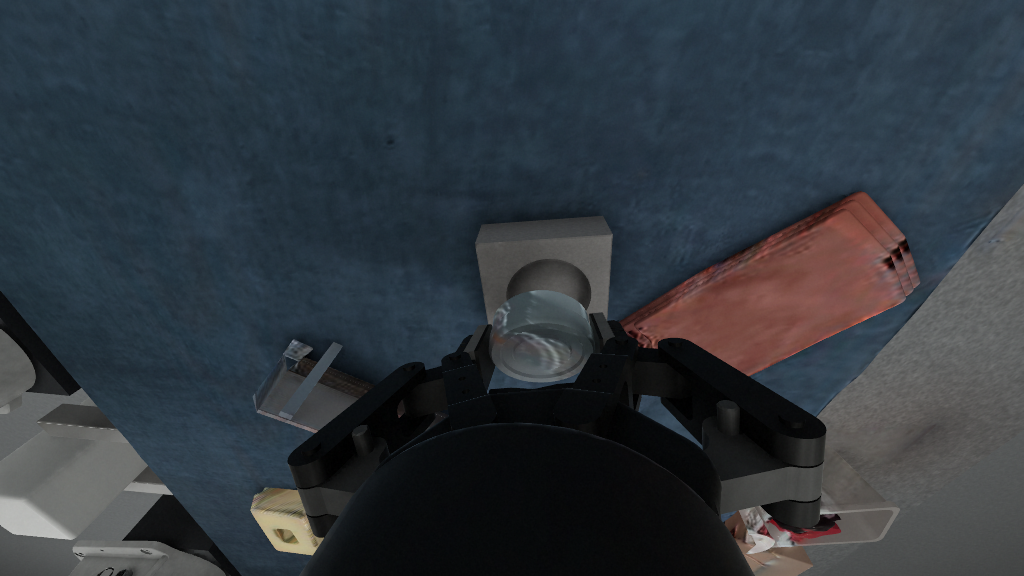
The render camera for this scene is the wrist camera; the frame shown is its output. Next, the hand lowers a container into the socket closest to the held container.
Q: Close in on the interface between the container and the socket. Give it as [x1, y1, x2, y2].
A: [440, 200, 620, 380]
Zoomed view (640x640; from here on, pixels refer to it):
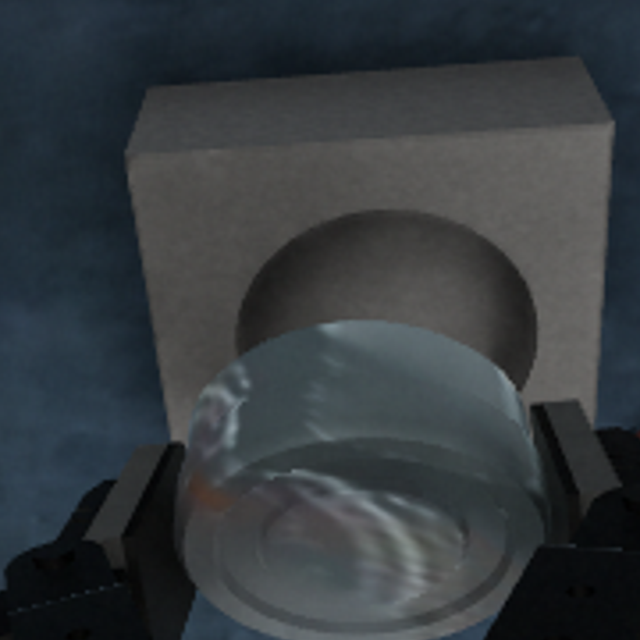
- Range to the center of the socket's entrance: 21.6 cm
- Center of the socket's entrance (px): (385, 344)

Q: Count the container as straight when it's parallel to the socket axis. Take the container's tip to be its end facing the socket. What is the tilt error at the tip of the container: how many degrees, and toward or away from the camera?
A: 12° toward the camera

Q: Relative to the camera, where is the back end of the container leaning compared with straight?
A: Away from the camera

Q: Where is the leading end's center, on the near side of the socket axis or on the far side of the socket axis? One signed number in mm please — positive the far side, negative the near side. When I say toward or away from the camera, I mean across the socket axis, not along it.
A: -6
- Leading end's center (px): (355, 433)
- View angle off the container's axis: 50°
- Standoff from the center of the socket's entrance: 34 mm
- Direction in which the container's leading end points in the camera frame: [0.02, -0.69, 0.72]
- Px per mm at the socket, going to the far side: 4.7
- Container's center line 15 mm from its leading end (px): (360, 513)
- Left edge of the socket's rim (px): (236, 352)
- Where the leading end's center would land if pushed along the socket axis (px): (351, 316)
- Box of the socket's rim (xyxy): [235, 209, 537, 462]
